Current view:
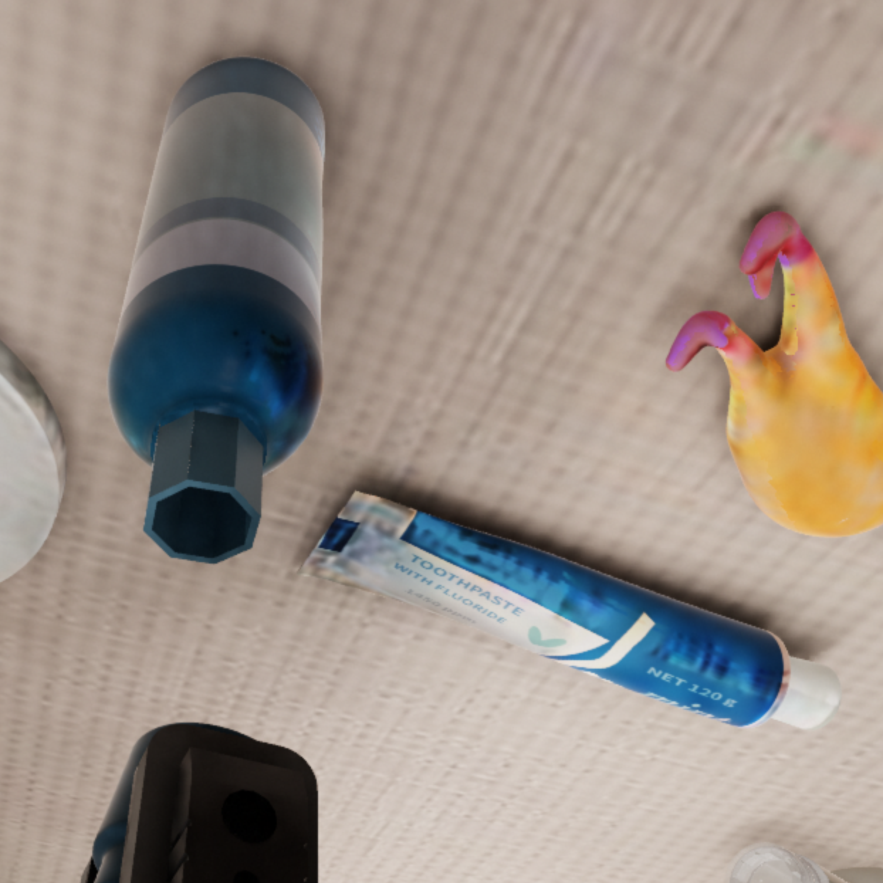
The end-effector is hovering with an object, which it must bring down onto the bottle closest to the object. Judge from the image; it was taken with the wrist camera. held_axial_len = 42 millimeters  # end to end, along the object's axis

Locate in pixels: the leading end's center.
(213, 773)
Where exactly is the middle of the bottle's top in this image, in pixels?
(200, 524)
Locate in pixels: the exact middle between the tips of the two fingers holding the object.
(188, 854)
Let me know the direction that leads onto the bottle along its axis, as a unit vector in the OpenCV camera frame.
[0.04, -0.72, 0.69]
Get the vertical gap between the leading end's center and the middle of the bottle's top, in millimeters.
37 mm
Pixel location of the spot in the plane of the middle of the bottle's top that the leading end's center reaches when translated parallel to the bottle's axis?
(228, 577)
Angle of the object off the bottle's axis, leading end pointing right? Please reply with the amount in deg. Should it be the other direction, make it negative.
12
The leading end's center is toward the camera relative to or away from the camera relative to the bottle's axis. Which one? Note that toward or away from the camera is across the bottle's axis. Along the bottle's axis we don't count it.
Away
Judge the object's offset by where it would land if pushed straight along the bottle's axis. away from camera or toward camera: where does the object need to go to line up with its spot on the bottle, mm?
toward camera, 12 mm
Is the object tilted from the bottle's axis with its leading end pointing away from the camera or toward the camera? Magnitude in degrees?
Away, 4 deg
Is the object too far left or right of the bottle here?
right
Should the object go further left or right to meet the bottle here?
left
